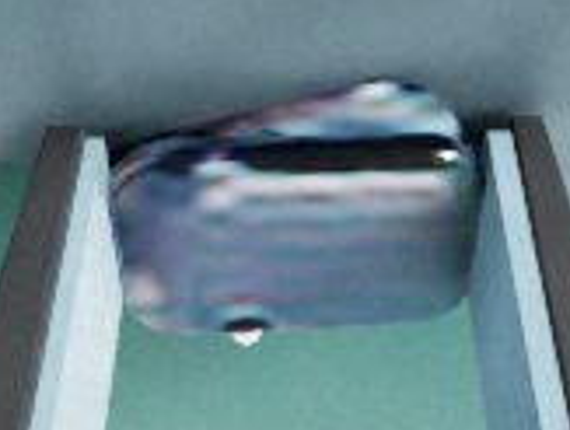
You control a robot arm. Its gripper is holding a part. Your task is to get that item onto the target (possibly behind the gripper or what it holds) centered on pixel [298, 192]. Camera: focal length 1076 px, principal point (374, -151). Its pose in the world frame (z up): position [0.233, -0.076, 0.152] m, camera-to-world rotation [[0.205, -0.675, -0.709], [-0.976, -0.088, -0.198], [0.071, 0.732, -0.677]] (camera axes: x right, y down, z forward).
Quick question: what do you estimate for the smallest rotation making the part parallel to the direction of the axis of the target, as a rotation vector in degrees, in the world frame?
[2, -11, 0]
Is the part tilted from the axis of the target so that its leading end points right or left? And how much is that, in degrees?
right, 1°
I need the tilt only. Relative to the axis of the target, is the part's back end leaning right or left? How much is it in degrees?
left, 1°
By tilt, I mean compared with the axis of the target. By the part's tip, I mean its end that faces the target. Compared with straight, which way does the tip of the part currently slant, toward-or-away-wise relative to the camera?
Away from the camera
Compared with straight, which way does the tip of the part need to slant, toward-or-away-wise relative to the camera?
Toward the camera
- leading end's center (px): (298, 223)
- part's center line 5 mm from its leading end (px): (299, 257)
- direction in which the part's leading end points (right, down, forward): [-0.07, -0.59, 0.81]
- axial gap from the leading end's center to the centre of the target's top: 4 mm
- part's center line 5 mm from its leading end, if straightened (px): (299, 261)
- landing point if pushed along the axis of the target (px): (298, 192)
